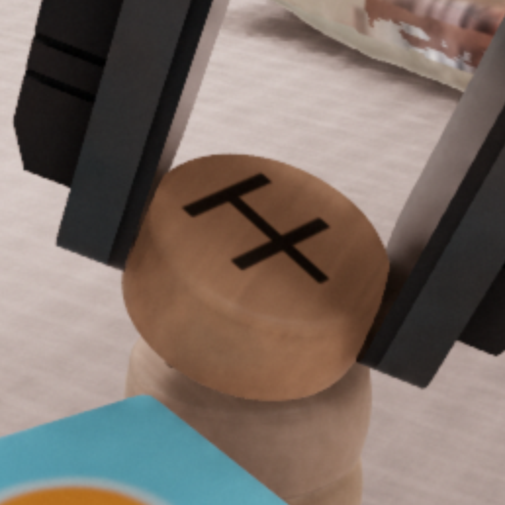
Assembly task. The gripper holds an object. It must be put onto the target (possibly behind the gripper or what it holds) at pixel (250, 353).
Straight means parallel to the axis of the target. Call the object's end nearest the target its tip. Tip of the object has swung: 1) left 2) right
1

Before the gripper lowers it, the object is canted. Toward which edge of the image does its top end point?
Right

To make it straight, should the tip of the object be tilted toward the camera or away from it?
The tip should be tilted 16.8° toward the camera.

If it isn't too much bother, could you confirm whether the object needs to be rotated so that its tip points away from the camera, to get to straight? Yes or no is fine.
No

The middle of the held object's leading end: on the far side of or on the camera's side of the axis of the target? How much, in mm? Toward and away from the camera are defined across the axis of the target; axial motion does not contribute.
camera's side, 2 mm

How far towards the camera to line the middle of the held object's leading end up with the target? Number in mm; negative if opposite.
-2

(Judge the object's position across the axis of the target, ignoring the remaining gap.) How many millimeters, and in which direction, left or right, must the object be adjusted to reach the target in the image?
1 mm, right

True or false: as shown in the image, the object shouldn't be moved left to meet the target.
True

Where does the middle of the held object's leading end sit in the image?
(239, 311)

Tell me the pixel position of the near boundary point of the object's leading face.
(225, 399)

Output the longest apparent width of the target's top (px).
240 px

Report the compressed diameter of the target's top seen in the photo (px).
113 px

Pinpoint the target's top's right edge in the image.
(371, 357)

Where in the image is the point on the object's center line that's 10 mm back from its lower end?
(271, 238)

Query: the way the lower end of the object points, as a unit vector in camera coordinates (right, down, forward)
[-0.33, 0.69, 0.65]

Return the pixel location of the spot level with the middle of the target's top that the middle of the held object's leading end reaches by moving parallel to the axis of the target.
(237, 362)

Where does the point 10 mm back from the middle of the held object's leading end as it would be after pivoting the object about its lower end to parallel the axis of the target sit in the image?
(243, 218)
